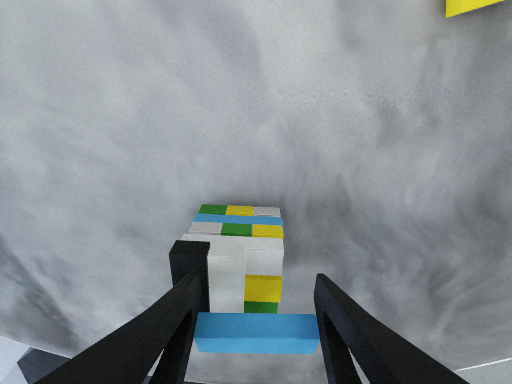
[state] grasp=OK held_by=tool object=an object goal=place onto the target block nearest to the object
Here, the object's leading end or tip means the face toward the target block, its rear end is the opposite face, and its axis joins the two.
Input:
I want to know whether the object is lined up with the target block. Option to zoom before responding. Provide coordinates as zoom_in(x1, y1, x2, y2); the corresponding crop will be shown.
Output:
zoom_in(160, 194, 350, 384)
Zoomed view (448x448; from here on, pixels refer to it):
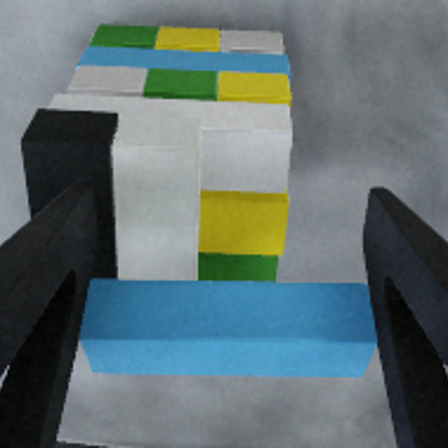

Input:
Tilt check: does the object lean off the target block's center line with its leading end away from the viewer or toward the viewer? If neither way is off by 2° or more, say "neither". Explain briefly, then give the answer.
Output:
If it were straight, the object would be seen about 53° from end-on
It's seen about 66° from end-on
Its rear end leans 66 - 53 = 13° away from the viewer, so its leading end points toward the viewer
So: Toward

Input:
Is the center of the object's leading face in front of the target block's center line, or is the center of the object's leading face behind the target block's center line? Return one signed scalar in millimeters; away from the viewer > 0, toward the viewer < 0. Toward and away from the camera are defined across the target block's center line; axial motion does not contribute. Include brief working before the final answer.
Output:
Leading end at (228, 300), target block at (242, 229)
Gap along the axis ≈ 17.6 mm
Pushed straight on, it lands at (229, 228)
Its miss has a component of 0.8 px toward the viewer
Scale that way ≈ 3.34 px/mm
Offset = 0.8 / 3.34 = 0.2 mm
So: -0.2

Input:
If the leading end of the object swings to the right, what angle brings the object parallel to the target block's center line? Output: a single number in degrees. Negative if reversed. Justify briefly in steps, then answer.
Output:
Leading end at (228, 300)
10 mm back along its center line: (227, 358)
If it were straight, that would be at (227, 351)
The difference has a component of 0.5 px to the right
At about 5.63 px/mm, that's 0.5 / 5.63 = 0.1 mm
Its rear end leans asin(0.1 / 10) = 1° that way, so its leading end points to the left
So: 1

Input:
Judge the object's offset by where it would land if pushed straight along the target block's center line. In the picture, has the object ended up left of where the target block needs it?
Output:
Yes

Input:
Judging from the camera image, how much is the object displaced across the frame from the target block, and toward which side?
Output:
2.9 mm toward the left
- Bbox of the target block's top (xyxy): [197, 198, 290, 257]
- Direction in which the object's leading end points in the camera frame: [0.01, -0.61, 0.79]
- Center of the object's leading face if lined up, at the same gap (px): (242, 301)
